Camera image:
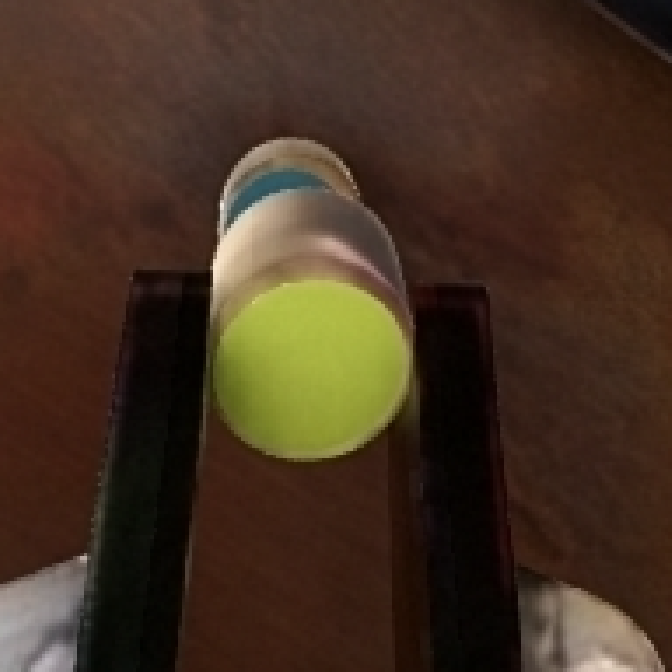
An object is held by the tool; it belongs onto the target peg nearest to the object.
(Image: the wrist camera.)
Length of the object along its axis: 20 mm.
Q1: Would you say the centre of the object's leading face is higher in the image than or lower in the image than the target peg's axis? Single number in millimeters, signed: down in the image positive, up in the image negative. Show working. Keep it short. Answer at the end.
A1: Leading end at (306, 274), target peg at (294, 230)
Gap along the axis ≈ 33.5 mm
Pushed straight on, it lands at (295, 215)
Its miss has a component of 14.8 px up in the image
Scale that way ≈ 8.34 px/mm
Offset = 14.8 / 8.34 = 1.8 mm
Answer: -1.8
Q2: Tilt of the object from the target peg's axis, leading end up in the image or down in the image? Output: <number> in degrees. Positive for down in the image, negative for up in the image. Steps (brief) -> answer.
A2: Leading end at (306, 274)
10 mm back along its center line: (309, 317)
If it were straight, that would be at (310, 297)
The difference has a component of 21.0 px down in the image
At about 11.05 px/mm, that's 21.0 / 11.05 = 1.9 mm
Its rear end leans asin(1.9 / 10) = 11° that way, so its leading end points up in the image
Answer: -11
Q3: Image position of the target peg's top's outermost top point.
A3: (294, 155)
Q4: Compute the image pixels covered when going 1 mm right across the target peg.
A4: 8.2
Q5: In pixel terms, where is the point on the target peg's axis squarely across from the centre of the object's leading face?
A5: (304, 292)
